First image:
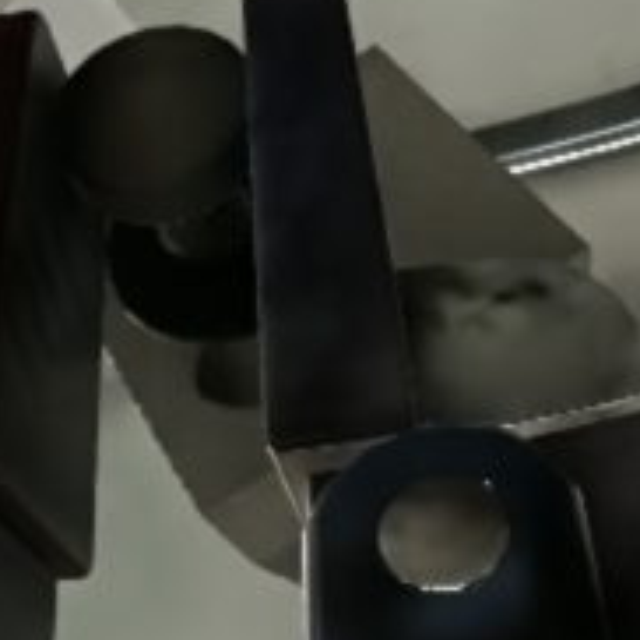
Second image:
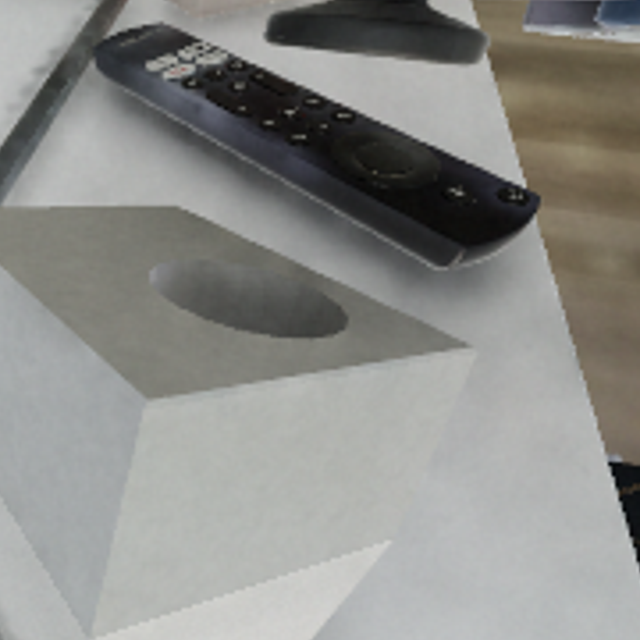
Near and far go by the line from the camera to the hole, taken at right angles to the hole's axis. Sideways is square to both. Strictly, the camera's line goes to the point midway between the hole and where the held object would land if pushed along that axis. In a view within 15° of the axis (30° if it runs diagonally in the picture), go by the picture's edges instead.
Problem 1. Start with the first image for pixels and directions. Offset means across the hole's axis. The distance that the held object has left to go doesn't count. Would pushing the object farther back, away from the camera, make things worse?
No
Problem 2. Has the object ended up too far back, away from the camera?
No
